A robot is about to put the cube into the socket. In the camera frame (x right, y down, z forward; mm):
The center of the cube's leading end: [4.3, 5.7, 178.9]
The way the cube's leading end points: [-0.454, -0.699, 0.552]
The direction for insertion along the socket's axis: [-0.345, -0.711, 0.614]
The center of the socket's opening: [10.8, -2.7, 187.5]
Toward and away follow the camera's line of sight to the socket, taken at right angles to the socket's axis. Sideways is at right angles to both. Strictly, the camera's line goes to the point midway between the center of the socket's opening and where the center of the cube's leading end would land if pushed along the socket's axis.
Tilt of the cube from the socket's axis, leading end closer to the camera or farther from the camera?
closer

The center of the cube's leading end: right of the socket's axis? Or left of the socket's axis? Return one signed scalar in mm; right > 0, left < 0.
-9.3

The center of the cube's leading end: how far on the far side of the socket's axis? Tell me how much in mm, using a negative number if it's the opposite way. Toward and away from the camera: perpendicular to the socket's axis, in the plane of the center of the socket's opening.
-4.3

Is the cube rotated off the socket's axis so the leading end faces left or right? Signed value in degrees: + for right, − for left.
-5.8
